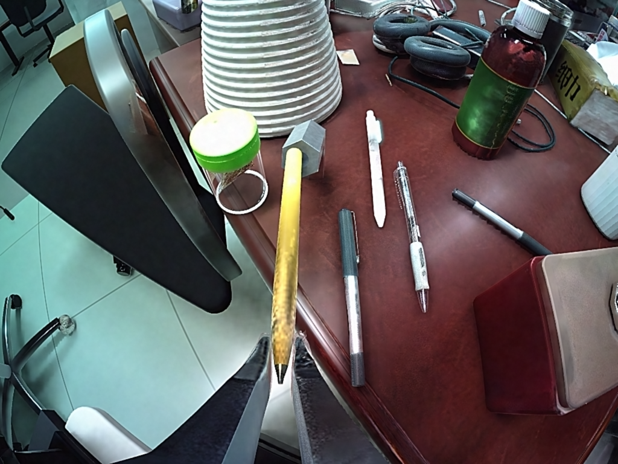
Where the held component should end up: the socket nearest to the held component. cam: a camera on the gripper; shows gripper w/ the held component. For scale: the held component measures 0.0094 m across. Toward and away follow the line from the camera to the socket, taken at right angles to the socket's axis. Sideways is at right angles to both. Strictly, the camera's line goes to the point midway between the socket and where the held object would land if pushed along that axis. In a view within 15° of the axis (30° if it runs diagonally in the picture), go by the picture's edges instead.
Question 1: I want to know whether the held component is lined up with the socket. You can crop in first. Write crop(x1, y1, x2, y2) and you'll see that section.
crop(240, 110, 340, 210)
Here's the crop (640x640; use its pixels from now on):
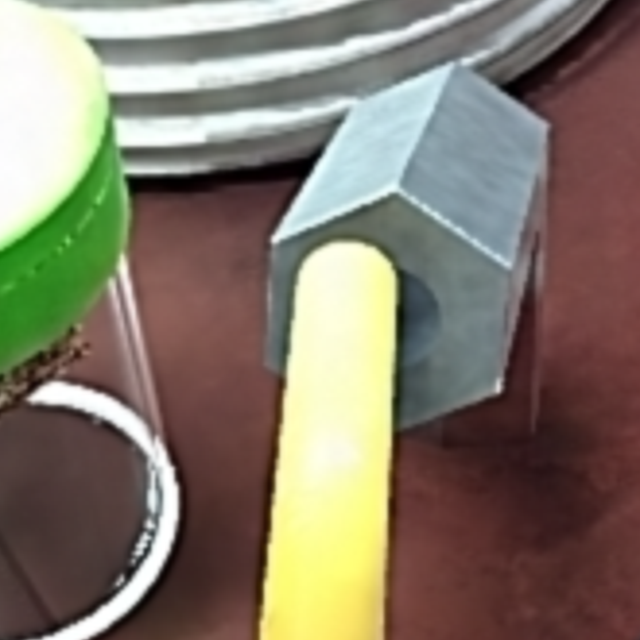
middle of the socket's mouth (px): [385, 318]
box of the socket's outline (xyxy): [331, 266, 440, 368]
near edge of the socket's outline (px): [406, 271]

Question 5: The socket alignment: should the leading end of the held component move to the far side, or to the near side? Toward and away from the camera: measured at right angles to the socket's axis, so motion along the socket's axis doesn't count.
far side

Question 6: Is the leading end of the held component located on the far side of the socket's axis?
no
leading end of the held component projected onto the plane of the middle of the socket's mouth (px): [352, 274]
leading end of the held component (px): [347, 284]
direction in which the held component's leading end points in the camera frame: [0.00, -0.74, 0.68]
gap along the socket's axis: 2.9 mm
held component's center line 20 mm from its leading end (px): [338, 406]

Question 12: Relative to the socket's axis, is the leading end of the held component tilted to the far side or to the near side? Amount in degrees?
9° to the near side
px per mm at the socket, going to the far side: 9.3
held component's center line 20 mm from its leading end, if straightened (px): [310, 364]
